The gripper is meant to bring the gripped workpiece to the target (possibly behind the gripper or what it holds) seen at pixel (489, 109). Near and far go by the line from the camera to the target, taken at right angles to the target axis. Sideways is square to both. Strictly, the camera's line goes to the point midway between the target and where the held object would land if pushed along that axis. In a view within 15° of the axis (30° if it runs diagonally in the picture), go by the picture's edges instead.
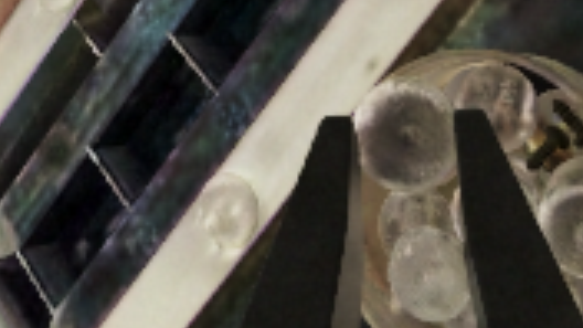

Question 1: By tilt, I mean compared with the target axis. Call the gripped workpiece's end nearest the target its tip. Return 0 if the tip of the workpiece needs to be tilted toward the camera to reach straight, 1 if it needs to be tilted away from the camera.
0
